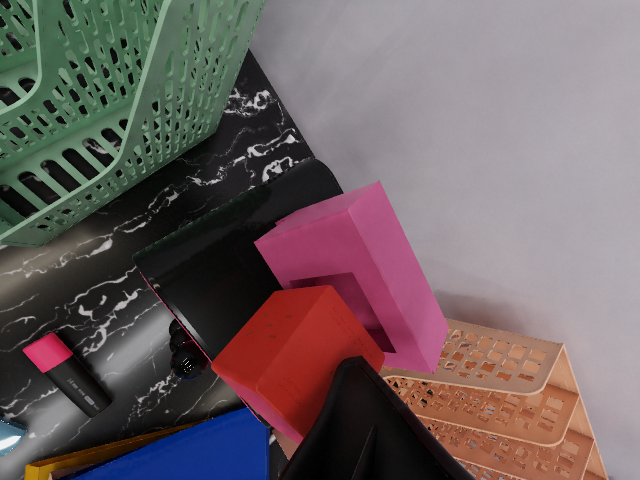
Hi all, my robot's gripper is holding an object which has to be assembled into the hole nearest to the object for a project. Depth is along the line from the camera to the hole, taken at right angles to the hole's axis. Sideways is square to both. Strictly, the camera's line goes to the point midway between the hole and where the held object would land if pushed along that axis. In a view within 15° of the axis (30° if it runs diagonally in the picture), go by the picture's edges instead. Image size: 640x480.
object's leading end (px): x=327, y=319
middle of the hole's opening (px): x=338, y=314
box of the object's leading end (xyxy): [276, 283, 386, 355]
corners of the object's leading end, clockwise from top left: x=276, y=289, x=330, y=283, x=386, y=355, x=324, y=345
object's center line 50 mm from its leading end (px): x=278, y=393
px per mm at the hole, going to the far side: 0.8
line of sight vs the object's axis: 65.5°
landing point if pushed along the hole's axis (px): x=334, y=310

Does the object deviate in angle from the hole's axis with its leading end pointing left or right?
left

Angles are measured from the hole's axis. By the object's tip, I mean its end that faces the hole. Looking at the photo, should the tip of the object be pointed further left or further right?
It should be pointed further right.

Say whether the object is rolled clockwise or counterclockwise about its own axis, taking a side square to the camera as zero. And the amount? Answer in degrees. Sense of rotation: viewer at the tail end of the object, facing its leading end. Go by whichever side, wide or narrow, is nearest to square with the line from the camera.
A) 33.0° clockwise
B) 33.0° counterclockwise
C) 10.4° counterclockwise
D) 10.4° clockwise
A

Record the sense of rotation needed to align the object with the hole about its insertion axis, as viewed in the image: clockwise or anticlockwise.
clockwise

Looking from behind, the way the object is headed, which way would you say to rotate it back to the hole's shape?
Clockwise.

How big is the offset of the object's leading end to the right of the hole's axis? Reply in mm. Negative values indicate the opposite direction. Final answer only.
-3.9

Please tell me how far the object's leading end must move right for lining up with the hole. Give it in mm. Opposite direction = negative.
3.9

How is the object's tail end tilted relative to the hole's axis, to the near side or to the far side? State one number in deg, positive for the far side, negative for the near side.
6.5

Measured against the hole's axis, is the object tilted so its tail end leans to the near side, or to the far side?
far side
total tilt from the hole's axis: 7.3°
